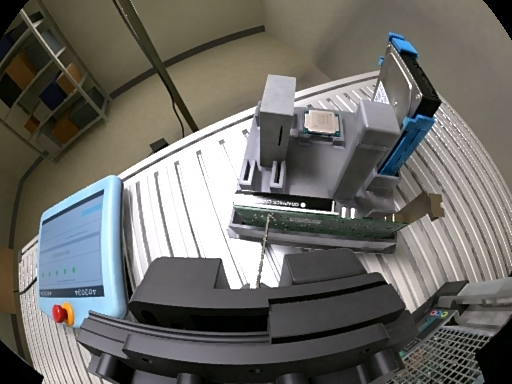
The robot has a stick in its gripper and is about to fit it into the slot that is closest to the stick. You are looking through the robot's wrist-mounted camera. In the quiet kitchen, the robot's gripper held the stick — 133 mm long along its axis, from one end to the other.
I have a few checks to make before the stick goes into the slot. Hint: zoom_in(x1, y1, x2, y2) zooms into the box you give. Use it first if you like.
zoom_in(160, 80, 420, 340)
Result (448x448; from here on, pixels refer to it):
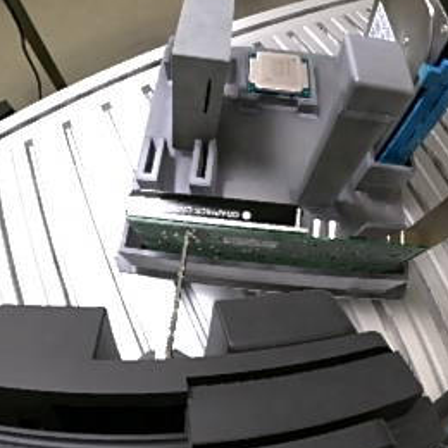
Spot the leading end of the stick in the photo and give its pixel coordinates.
(186, 241)
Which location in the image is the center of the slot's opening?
(206, 97)
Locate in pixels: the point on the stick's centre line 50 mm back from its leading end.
(170, 340)
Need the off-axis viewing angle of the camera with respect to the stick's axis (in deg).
70°
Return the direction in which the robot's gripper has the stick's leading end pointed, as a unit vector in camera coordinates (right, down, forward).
[0.17, -0.87, 0.46]
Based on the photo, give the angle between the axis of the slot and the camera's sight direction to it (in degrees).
51°
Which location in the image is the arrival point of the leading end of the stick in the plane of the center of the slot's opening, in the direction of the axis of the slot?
(206, 105)
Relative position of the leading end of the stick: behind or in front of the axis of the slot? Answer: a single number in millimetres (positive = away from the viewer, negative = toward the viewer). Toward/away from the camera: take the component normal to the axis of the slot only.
+7.9
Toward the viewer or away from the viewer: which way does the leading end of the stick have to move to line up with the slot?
Toward
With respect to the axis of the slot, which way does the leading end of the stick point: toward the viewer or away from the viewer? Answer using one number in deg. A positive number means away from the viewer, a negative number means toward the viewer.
+5
